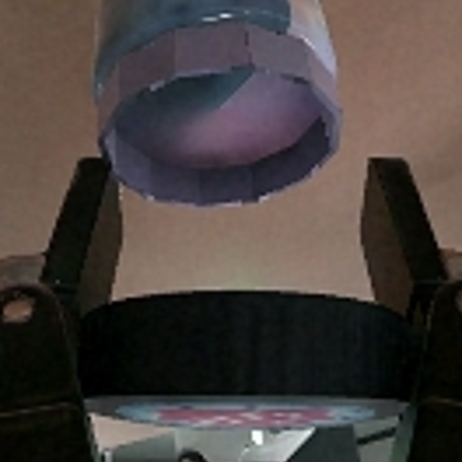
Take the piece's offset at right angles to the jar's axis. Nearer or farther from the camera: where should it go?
nearer
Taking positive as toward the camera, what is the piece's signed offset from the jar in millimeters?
-2.5 mm
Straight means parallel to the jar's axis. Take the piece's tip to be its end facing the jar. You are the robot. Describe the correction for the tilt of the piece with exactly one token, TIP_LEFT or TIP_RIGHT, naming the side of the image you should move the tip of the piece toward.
TIP_LEFT
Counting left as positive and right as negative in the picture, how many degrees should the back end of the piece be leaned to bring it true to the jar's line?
-7.3°
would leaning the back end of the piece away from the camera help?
no
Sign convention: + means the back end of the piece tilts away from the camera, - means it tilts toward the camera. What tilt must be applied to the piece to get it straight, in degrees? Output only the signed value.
-4.3
